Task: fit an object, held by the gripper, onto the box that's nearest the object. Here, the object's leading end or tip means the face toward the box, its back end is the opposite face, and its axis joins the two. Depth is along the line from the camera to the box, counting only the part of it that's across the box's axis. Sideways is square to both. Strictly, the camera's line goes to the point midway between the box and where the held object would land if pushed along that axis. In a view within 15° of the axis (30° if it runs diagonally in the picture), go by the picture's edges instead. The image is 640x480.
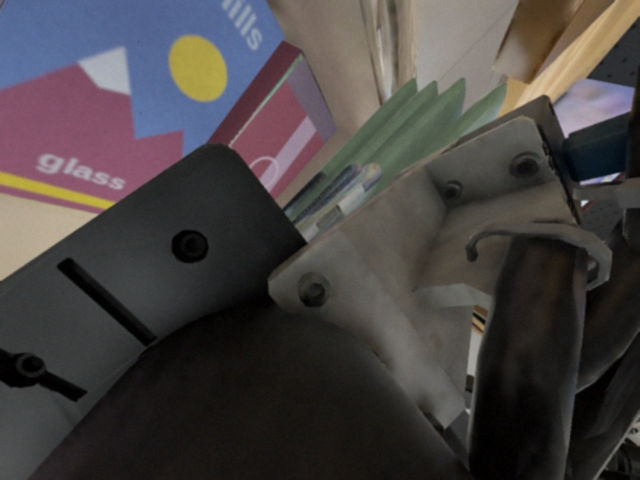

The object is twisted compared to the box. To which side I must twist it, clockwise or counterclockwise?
Counterclockwise

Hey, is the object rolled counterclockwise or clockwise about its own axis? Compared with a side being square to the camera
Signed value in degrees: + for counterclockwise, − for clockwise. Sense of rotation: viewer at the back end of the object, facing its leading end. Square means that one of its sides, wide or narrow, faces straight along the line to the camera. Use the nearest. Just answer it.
-4

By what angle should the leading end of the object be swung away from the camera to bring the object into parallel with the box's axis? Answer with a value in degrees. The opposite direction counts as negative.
-4

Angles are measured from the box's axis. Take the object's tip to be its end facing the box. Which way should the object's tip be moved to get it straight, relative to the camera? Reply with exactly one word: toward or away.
toward
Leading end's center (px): (326, 211)
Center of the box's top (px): (261, 171)
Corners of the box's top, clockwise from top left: (302, 49), (339, 128), (237, 244), (160, 227)
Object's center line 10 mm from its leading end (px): (334, 218)
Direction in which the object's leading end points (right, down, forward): [-0.61, -0.65, 0.46]
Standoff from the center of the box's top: 81 mm
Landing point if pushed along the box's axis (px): (274, 161)
